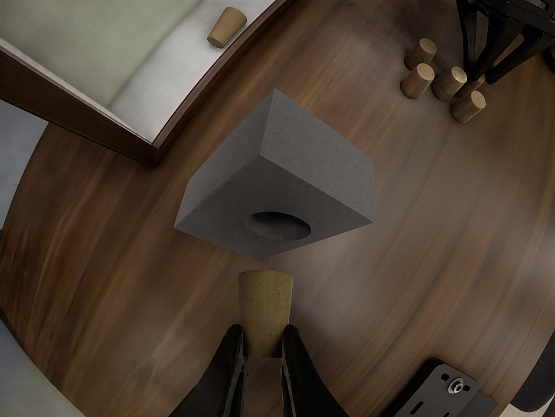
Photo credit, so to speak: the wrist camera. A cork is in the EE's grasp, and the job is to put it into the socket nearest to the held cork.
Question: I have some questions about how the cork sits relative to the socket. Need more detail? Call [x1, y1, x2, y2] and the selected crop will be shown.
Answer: [140, 180, 340, 380]
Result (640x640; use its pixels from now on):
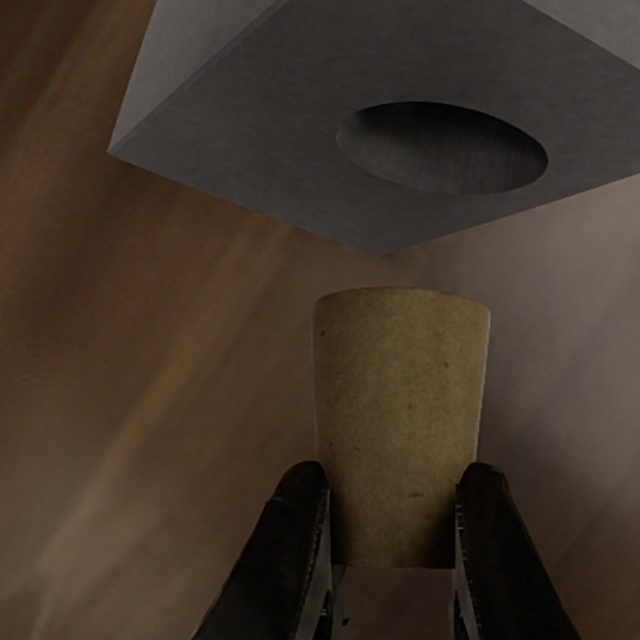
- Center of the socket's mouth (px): (441, 153)
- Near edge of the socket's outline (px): (449, 104)
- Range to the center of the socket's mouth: 10.8 cm
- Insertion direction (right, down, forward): [0.13, -0.87, 0.47]
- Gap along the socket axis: 19.5 mm
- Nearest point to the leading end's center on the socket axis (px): (418, 305)
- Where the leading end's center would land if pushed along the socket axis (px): (423, 164)

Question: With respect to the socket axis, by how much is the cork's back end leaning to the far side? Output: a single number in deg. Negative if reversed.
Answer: -2

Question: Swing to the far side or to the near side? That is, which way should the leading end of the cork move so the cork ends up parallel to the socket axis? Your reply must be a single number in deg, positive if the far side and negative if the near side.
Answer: -2

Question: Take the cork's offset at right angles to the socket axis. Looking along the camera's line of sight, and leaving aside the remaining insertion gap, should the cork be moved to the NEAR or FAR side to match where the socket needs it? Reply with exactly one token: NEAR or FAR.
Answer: NEAR

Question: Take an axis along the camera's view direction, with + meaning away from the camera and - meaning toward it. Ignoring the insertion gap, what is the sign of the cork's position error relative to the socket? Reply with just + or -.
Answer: +

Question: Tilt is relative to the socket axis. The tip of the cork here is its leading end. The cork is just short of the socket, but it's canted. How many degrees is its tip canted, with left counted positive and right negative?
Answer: +7°

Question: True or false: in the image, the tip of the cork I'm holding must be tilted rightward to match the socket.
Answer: True

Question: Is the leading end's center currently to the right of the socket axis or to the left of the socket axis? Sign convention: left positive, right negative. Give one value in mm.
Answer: 2.0
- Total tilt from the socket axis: 7 degrees
